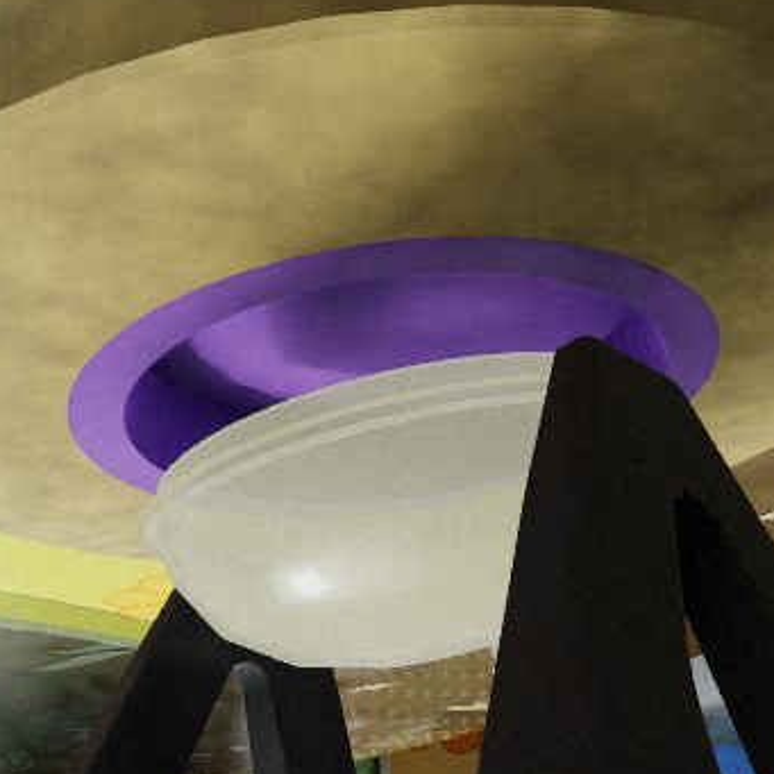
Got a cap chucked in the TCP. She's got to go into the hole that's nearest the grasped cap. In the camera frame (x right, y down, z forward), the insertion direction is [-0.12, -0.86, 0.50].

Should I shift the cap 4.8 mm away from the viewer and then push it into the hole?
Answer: Not yet. Swing the cap's back end 5° to the left and 4° toward the viewer, pivoting on its leading end. Then make that move, and push it straight in.
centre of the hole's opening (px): [401, 413]
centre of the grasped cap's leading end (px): [407, 457]
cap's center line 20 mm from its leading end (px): [448, 643]
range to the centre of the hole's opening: 11.6 cm
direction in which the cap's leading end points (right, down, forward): [-0.21, -0.88, 0.43]
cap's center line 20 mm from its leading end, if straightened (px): [431, 644]
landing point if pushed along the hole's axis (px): [399, 397]
